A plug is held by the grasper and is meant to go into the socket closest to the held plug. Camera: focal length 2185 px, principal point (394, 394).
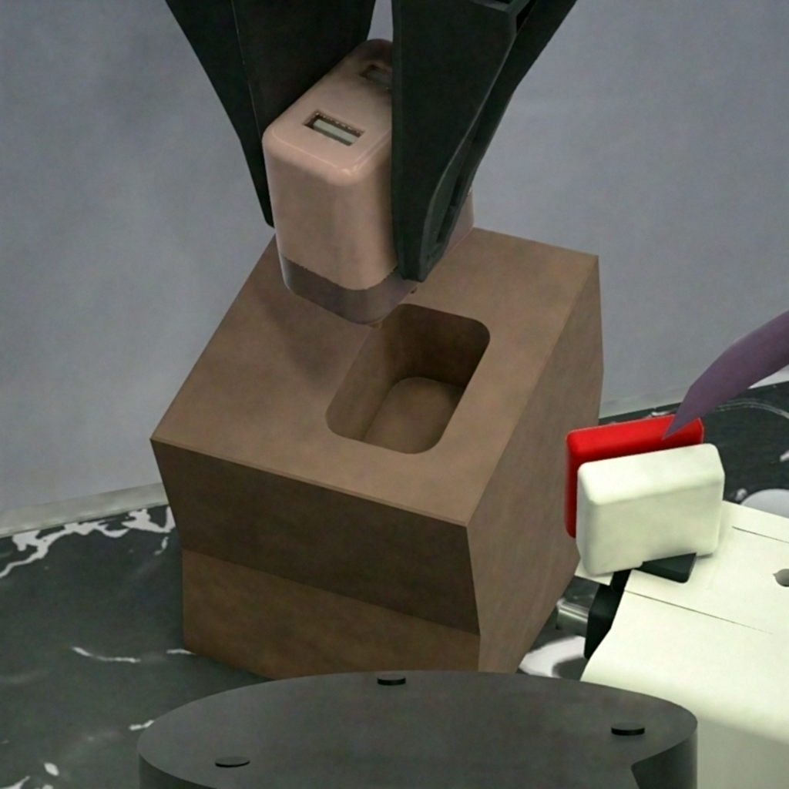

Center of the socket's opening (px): (408, 376)
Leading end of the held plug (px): (388, 306)
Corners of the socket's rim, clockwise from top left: (388, 298), (498, 325), (429, 460), (315, 429)
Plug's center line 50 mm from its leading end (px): (365, 141)
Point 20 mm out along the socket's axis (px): (399, 318)
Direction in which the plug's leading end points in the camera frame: [0.09, 0.65, 0.75]
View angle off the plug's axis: 43 deg
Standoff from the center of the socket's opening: 23 mm
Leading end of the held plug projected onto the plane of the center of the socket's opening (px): (398, 372)

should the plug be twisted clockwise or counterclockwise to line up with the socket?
counterclockwise

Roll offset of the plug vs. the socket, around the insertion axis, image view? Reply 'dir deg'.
cw 15

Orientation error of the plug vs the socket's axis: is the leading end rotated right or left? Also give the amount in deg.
Left, 1 deg

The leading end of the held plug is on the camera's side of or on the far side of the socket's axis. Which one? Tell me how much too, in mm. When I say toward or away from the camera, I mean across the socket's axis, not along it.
Far side, 2 mm

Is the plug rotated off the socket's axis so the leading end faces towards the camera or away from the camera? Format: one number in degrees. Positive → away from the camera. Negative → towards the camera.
-1

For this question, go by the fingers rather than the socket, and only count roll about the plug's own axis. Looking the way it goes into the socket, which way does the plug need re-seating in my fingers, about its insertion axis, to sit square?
Counterclockwise
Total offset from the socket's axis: 3 mm
